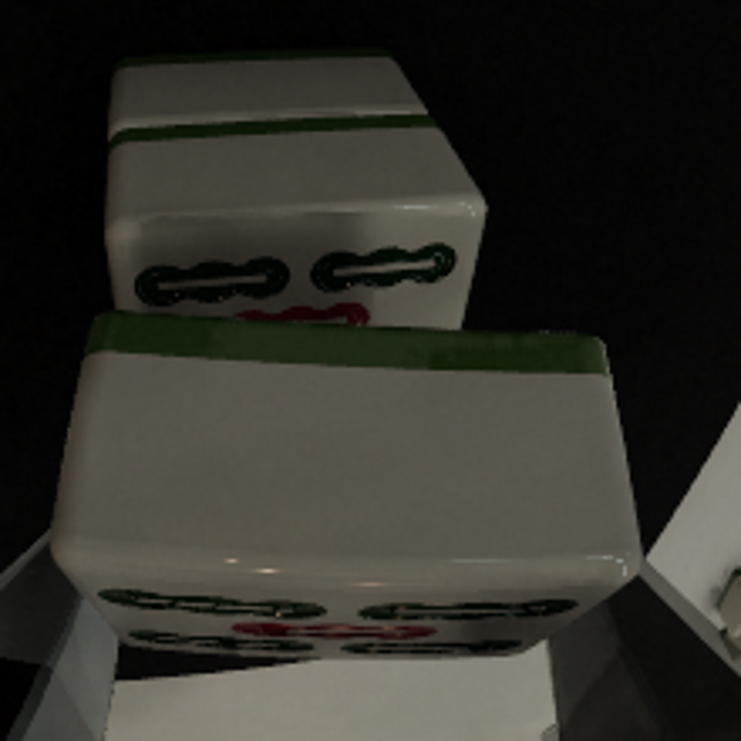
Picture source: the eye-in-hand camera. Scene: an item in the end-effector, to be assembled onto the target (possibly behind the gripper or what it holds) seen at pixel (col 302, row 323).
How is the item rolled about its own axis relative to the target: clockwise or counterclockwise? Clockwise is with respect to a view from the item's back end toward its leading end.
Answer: Counterclockwise
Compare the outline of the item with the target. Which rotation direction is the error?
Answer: Counterclockwise
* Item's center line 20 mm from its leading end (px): (337, 612)
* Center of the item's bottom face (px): (339, 412)
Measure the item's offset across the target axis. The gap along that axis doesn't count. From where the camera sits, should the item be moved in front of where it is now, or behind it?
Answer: behind
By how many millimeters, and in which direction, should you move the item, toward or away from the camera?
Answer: 6.4 mm away from the camera
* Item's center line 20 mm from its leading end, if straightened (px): (390, 590)
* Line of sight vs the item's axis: 62.7 degrees
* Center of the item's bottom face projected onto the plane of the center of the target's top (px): (302, 282)
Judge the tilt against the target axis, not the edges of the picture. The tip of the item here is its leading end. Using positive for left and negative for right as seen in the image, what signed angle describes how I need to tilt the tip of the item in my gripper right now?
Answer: 14.1°
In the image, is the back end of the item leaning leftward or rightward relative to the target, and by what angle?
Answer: Leftward, 14.1°
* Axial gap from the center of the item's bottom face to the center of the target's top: 19.7 mm
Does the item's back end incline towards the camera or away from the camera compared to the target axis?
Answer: Away
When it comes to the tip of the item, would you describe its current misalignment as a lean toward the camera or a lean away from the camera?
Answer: Toward
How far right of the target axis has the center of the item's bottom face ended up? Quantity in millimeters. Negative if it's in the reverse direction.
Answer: 1.3
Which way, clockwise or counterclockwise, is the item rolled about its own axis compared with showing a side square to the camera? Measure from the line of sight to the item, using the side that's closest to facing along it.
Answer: Clockwise
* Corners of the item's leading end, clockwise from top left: (87, 301), (612, 327), (511, 480), (136, 464)
